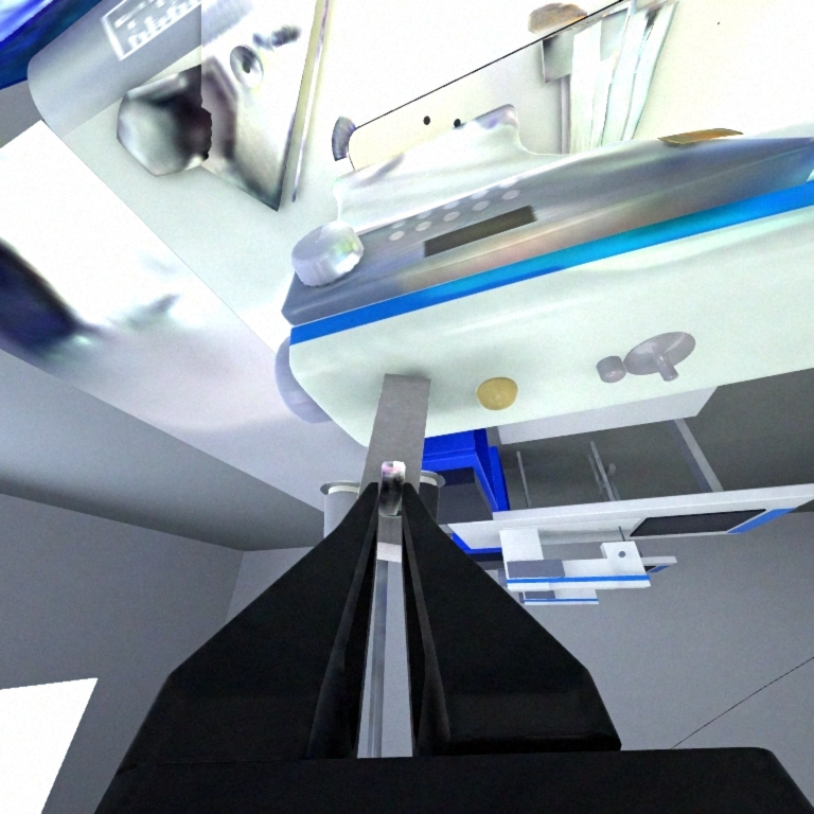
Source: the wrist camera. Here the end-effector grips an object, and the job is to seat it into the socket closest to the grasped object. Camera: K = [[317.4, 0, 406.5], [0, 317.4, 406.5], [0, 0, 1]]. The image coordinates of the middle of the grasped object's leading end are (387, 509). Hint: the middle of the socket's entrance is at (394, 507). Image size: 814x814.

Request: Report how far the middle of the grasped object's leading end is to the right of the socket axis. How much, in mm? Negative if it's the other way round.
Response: -2.6
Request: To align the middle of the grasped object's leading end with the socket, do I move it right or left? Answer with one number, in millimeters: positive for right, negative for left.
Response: 2.6
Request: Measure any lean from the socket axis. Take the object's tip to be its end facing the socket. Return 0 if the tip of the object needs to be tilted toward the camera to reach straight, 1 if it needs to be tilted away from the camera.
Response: 1
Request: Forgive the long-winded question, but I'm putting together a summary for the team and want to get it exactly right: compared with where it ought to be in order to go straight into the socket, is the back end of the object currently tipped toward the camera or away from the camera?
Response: Away
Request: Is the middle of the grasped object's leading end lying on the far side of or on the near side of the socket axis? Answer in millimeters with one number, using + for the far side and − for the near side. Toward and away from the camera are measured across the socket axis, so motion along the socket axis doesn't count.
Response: -5.7
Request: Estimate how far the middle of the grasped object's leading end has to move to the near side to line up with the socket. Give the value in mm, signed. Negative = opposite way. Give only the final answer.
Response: -5.7
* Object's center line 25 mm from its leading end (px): (393, 468)
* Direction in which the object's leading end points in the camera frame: [-0.11, 0.74, 0.66]
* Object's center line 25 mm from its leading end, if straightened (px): (389, 486)
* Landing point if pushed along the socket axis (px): (386, 521)
